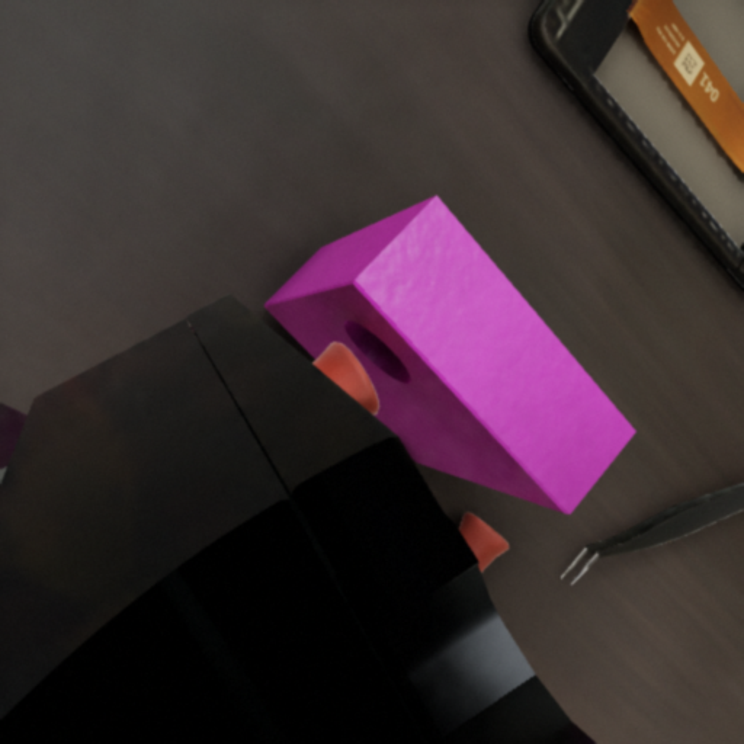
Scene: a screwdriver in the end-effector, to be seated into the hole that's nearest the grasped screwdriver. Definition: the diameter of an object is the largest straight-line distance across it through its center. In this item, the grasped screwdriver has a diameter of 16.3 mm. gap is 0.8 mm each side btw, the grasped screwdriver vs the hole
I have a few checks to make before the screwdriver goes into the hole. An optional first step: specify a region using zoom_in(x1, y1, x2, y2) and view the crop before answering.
zoom_in(280, 270, 450, 440)
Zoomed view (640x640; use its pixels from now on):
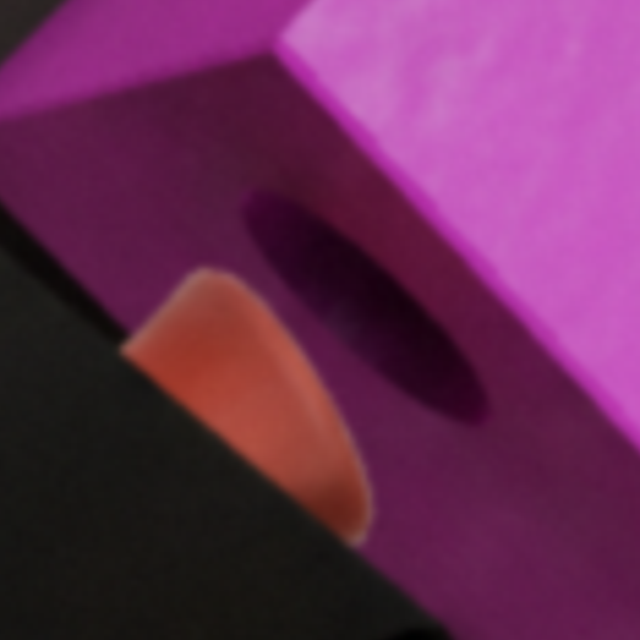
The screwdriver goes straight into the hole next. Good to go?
No. Swing the screwdriver's rear end 16° to the right, pivoting on its leading end. Move the screwdriver 3.4 mm further from the camera. Then guide it straight in.
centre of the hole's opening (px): (363, 308)
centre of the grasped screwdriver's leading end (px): (290, 399)
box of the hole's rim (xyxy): [239, 188, 489, 425]
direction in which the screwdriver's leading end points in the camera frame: [0.83, -0.50, 0.24]
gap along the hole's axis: 7.1 mm
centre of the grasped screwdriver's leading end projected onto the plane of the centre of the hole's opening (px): (380, 302)
